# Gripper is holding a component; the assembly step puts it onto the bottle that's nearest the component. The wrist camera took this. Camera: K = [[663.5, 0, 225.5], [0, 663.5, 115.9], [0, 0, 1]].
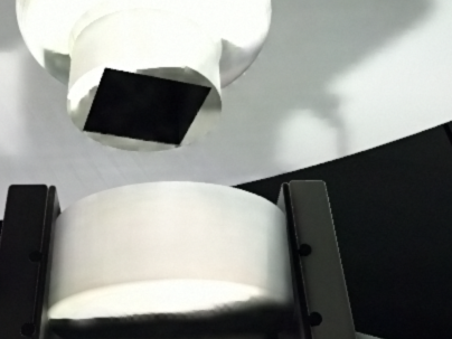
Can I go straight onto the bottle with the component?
Not yet. Swing the component's back end 4° to the near side, pivoting on its leading end. Move the component 5.0 mm left and 4.1 mm to the far side. Then guide it straight on.
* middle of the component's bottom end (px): (172,233)
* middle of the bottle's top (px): (145,109)
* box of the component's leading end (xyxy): [54, 181, 287, 272]
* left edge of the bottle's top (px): (66,109)
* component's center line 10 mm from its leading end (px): (172,291)
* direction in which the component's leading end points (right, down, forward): [-0.04, -0.84, 0.53]
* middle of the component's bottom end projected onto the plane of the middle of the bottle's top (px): (170,96)
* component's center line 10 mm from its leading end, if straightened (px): (173,290)
